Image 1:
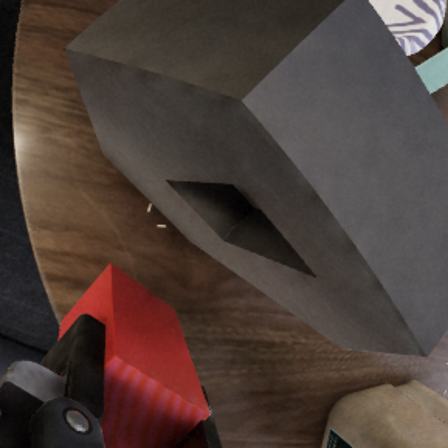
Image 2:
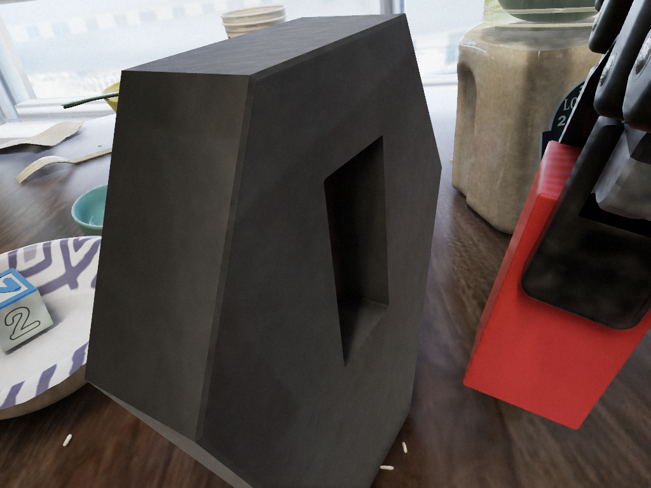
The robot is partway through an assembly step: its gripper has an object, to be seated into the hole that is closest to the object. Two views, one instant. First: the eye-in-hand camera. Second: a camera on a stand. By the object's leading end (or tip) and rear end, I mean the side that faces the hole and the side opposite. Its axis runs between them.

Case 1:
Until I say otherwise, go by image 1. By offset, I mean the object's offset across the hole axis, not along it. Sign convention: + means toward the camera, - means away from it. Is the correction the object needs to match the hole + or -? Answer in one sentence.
The correction is -.

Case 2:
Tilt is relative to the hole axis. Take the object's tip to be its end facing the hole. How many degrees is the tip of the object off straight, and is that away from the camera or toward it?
12°, toward the camera

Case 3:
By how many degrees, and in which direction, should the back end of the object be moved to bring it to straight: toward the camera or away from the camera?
12°, toward the camera

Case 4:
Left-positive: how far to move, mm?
4.9 mm

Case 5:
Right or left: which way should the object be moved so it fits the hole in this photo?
left
